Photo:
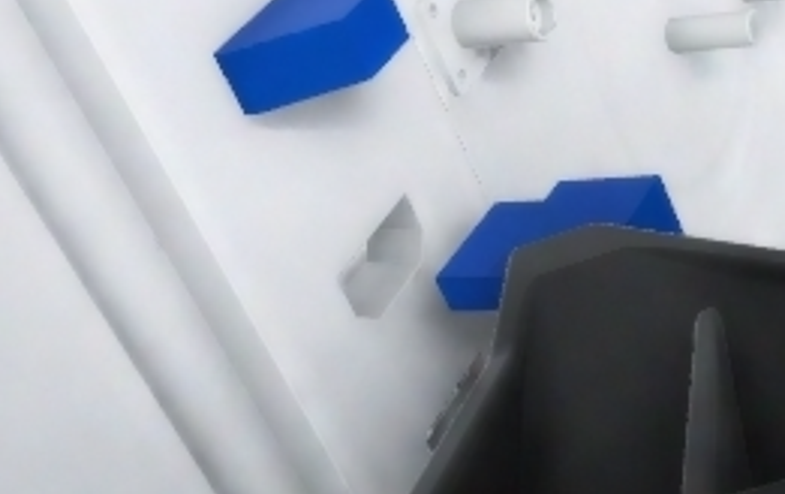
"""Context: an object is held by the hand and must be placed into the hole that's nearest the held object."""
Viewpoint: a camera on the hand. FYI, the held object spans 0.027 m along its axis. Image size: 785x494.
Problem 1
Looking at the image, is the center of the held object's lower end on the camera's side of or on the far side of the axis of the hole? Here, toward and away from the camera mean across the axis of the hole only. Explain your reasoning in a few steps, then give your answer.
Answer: Leading end at [478, 263], hole at [387, 262]
Gap along the axis ≈ 11.6 mm
Pushed straight in, it lands at [411, 262]
Its miss has a component of 24.3 px away from the camera
Scale that way ≈ 4.45 px/mm
Offset = 24.3 / 4.45 = 5.5 mm
Answer: Far side

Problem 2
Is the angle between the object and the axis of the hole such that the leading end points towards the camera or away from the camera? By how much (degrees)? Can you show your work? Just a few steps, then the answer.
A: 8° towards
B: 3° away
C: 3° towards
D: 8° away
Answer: If it were straight, the object would be seen about 54° from end-on
It's seen about 51° from end-on
Its rear end leans 54 - 51 = 3° towards the camera, so its leading end points away from the camera
Answer: B

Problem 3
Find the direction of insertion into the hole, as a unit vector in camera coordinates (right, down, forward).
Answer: [-0.82, 0.08, 0.57]

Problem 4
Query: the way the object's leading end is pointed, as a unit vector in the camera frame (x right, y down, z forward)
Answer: [-0.78, 0.11, 0.61]
